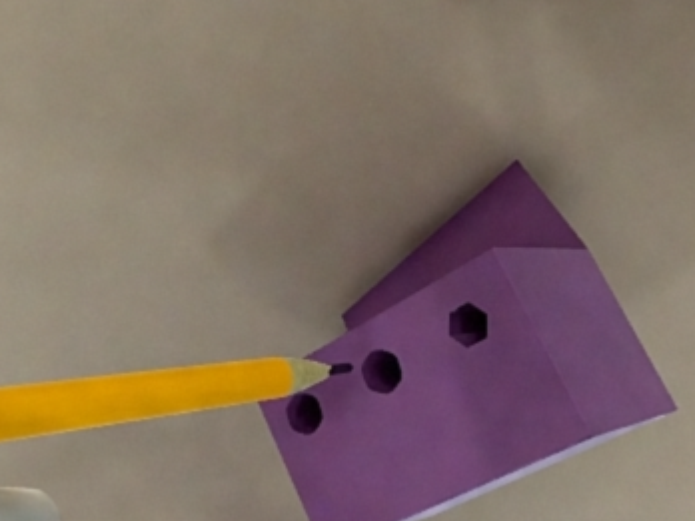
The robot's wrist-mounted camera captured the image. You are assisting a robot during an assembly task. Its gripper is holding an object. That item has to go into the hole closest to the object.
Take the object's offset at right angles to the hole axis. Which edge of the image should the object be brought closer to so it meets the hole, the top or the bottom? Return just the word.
bottom

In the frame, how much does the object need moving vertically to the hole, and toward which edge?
1.7 mm, toward the bottom edge

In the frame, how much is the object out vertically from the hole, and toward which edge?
1.7 mm, toward the top edge

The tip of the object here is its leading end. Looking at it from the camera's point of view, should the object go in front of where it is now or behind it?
front

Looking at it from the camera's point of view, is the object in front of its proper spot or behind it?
behind

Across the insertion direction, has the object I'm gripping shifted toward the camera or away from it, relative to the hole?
It has shifted away from the camera.
